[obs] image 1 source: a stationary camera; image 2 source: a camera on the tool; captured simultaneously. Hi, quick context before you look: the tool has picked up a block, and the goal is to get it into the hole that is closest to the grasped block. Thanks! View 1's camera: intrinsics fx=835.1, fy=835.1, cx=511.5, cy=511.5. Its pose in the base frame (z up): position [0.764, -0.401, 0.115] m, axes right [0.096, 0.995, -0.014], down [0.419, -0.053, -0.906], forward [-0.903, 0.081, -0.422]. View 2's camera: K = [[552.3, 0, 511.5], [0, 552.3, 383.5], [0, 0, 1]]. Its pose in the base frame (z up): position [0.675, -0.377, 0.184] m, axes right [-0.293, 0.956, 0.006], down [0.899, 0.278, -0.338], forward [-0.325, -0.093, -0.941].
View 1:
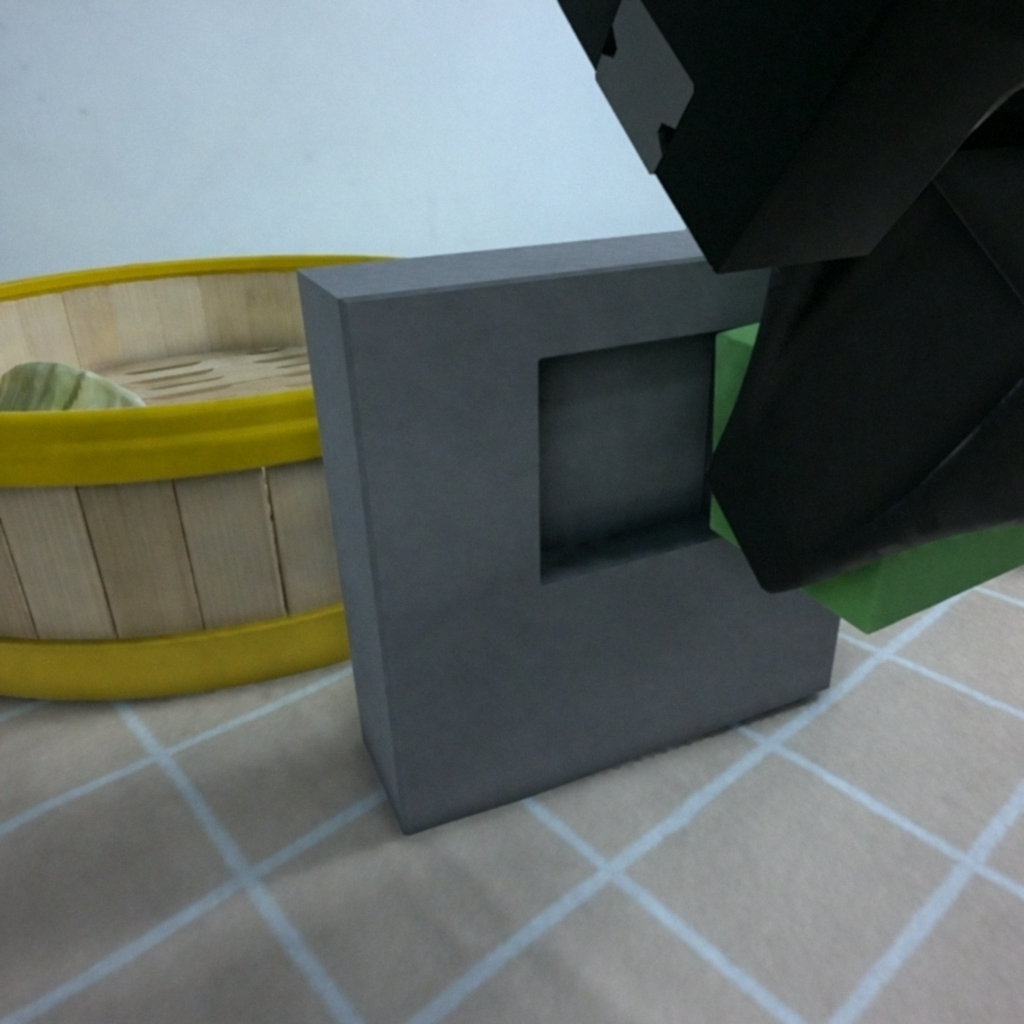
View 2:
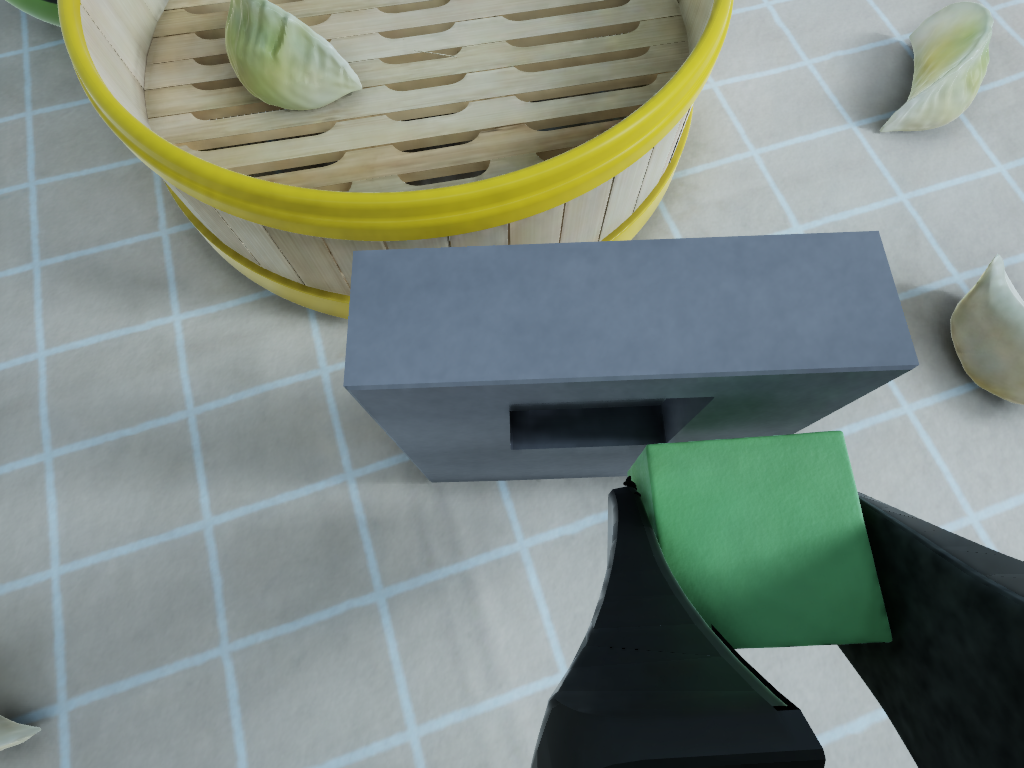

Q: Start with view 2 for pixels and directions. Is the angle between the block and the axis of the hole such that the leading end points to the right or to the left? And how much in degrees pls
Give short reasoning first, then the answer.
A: Leading end at [718, 453]
30 mm back along its center line: [745, 609]
If it were straight, that would be at [744, 610]
The difference has a component of 1.3 px to the right
At about 5.64 px/mm, that's 1.3 / 5.64 = 0.2 mm
Its back end leans asin(0.2 / 30) = 0° that way
Final answer: 0 degrees

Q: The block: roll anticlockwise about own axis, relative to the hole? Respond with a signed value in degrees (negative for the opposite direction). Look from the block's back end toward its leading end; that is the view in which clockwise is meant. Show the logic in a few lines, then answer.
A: Across its leading end, its midline runs from [634, 458] to [806, 447]
Matched to the hole, that would run from [635, 457] to [802, 448]
So it's rolled about 5° anticlockwise
Final answer: 5

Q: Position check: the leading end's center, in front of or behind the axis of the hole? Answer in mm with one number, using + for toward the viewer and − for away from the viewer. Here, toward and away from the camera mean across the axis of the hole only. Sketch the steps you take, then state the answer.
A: View 2: leading end at [718, 453], hole at [598, 427]
View 1: leading end at [796, 409], hole at [646, 456]
Let g be the gap along the axis, d the offset away from view 2's camera, and s the offset to the right in view 2
s ≈ 24.3 mm
In view 2 it looks 7.2 mm out along the axis: 0.97 g + 0.25 d - 0.03 s = 7.2
In view 1 it looks -19.0 mm across the axis (down is positive): 0.64 d - 0.77 s = -19.0
Solving: g = 8.3 mm, d = -0.5 mm
Final answer: 0.5

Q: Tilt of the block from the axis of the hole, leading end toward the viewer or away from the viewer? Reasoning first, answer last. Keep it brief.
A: Leading end at [718, 453]
30 mm back along its center line: [745, 609]
If it were straight, that would be at [744, 610]
The difference has a component of 0.9 px away from the viewer
At about 0.69 px/mm, that's 0.9 / 0.69 = 1.3 mm
Its back end leans asin(1.3 / 30) = 2° that way, so its leading end points toward the viewer
Final answer: Toward
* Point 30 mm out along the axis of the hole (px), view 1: [767, 529]
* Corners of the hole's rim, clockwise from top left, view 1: [535, 358], [753, 324], [734, 534], [540, 586]
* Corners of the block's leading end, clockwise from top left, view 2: [643, 443], [844, 429], [777, 460], [626, 470]
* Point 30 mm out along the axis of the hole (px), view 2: [610, 569]
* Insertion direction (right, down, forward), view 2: [-0.03, -0.94, 0.34]
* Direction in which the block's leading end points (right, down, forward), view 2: [-0.05, -0.95, 0.30]
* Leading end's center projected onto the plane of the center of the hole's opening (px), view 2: [712, 414]
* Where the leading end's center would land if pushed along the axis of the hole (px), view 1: [763, 396]

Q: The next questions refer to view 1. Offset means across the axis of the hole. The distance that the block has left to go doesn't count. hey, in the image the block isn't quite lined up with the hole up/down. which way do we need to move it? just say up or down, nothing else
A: down

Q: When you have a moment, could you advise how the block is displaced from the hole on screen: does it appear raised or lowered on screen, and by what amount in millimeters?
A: Raised, 17.4 mm
